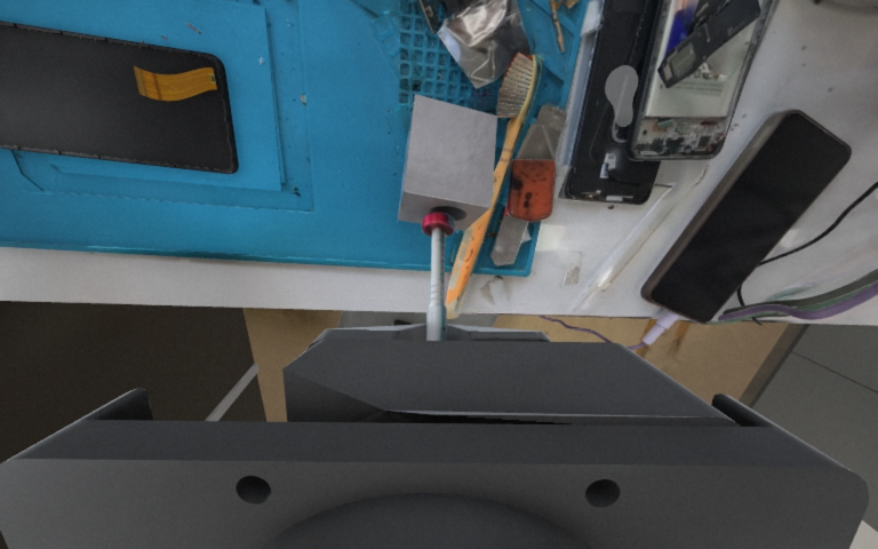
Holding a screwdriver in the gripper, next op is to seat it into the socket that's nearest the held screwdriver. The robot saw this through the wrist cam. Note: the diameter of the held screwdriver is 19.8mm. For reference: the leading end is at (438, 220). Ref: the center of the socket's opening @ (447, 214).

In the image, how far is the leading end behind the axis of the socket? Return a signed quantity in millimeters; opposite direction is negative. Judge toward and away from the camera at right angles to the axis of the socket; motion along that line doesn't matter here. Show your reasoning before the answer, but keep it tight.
Leading end at (438, 220), socket at (447, 214)
Gap along the axis ≈ 3.9 mm
Pushed straight in, it lands at (439, 214)
Its miss has a component of 1.1 px away from the viewer
Scale that way ≈ 0.62 px/mm
Offset = 1.1 / 0.62 = 1.8 mm
Answer: 1.8

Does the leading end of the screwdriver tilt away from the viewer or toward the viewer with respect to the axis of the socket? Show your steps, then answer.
If it were straight, the screwdriver would be seen about 70° from end-on
It's seen about 58° from end-on
Its tail end leans 70 - 58 = 12° toward the viewer, so its leading end points away from the viewer
Answer: Away

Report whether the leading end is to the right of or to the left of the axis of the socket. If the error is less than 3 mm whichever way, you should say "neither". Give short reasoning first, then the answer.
Leading end at (438, 220), socket at (447, 214)
Gap along the axis ≈ 3.9 mm
Pushed straight in, it lands at (439, 214)
Its miss has a component of 8.3 px to the left
Scale that way ≈ 1.67 px/mm
Offset = 8.3 / 1.67 = 5.0 mm
Answer: Left

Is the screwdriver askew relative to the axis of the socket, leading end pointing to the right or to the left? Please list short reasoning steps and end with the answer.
Leading end at (438, 220)
50 mm back along its center line: (437, 301)
If it were straight, that would be at (430, 304)
The difference has a component of 6.2 px to the right
At about 1.81 px/mm, that's 6.2 / 1.81 = 3.4 mm
Its tail end leans asin(3.4 / 50) = 4° that way, so its leading end points to the left
Answer: Left

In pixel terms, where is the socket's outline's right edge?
(466, 215)

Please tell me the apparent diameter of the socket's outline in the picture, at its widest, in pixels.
39 px

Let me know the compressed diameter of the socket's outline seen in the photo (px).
15 px

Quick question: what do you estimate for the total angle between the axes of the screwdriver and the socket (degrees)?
13°
